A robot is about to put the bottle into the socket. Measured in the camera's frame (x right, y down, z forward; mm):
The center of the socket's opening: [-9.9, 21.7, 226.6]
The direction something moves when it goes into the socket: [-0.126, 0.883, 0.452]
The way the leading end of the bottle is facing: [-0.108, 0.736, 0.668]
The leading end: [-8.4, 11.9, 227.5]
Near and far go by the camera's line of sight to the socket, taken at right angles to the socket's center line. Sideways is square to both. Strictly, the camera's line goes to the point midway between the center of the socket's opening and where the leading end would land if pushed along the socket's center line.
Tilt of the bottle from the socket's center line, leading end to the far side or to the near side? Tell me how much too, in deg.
far side, 15°

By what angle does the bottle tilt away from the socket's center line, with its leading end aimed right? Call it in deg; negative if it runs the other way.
0

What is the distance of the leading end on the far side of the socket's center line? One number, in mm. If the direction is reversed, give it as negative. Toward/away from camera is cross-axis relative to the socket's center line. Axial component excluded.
5.3
